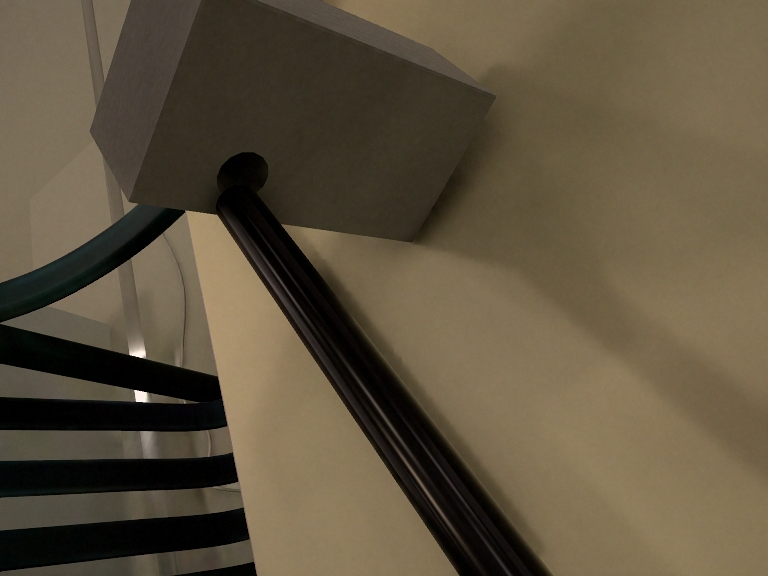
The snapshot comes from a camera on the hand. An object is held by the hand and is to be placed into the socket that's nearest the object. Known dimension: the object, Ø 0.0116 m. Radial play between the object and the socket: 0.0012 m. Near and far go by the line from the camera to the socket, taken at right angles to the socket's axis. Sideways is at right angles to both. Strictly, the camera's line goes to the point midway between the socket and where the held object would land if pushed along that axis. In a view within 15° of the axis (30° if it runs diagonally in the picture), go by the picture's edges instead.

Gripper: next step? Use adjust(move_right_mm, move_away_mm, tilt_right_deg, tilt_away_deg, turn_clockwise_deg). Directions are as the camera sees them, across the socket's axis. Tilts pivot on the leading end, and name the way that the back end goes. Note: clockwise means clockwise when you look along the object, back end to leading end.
adjust(5.4, -5.6, 0, 4, 0)
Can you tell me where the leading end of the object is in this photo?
[237, 204]
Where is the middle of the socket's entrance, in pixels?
[243, 176]
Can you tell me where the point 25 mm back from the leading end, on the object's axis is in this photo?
[275, 257]
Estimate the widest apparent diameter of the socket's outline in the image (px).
55 px
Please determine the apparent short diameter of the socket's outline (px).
43 px
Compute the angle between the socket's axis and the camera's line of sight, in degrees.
39°
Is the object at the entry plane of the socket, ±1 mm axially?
Yes
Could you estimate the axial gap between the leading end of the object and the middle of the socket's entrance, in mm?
1 mm
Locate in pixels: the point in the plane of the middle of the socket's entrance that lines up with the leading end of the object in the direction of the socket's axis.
[236, 202]
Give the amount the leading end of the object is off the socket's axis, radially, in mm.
8 mm
